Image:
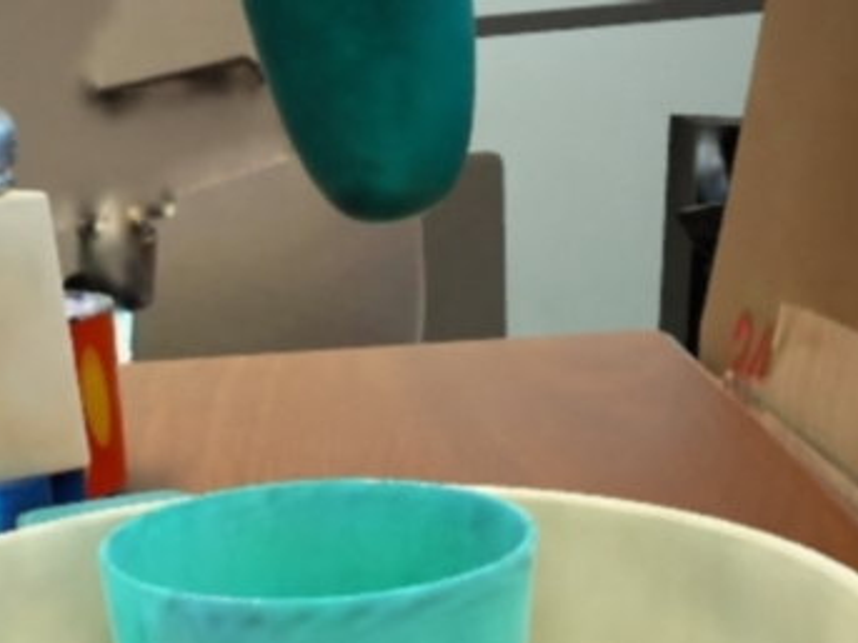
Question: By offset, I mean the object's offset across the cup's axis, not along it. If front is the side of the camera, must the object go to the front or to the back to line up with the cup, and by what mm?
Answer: To the front, 5.2 mm.

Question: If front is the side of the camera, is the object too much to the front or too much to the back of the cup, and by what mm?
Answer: Too much to the back, 5.2 mm.

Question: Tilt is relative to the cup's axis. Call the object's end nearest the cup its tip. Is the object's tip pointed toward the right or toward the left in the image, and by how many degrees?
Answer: Toward the right, 9°

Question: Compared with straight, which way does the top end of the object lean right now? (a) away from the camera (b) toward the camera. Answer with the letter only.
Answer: b

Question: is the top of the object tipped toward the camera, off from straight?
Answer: yes

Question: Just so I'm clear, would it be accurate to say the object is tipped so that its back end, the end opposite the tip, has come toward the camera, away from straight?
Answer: Yes

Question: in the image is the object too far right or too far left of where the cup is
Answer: too far right

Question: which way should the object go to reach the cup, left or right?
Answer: left

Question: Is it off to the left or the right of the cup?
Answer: right
